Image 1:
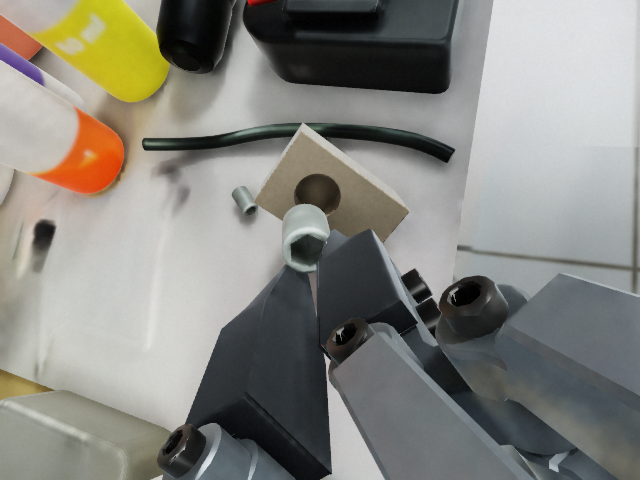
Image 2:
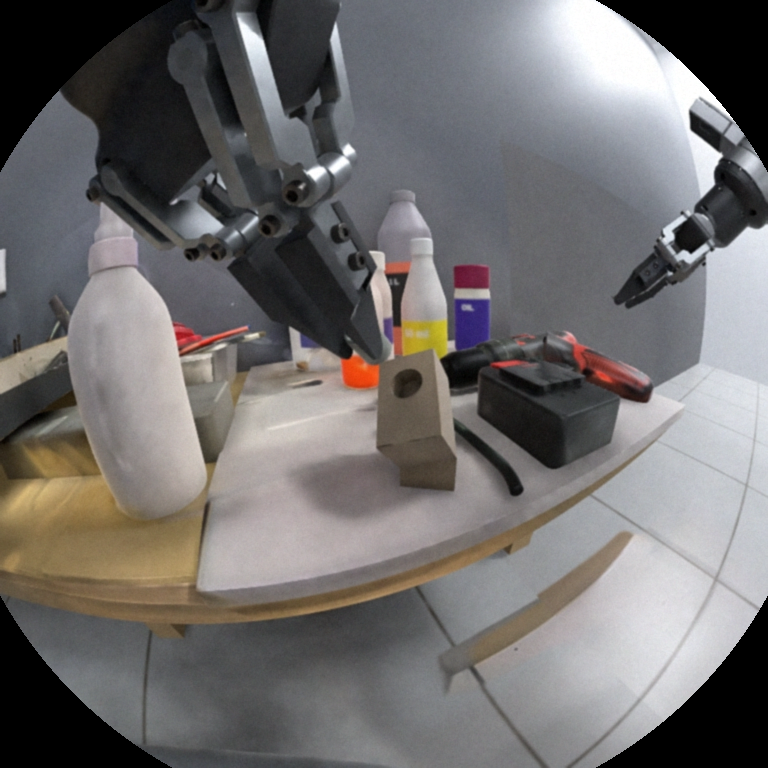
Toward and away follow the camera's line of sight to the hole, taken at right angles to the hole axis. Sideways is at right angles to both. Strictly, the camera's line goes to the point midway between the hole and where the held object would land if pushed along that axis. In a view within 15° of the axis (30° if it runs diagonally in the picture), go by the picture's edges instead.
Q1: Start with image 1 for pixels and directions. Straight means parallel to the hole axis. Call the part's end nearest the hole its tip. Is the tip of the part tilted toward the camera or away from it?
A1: toward

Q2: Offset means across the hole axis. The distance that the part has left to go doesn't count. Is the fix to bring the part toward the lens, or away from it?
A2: Toward the lens, 2 mm.

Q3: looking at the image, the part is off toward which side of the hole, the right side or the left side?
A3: the left side

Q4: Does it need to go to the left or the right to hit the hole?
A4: right

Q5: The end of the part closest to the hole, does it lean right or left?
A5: It leans left.

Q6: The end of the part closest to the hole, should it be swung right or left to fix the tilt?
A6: It should be swung right.

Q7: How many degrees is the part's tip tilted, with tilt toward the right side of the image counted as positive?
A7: -4°
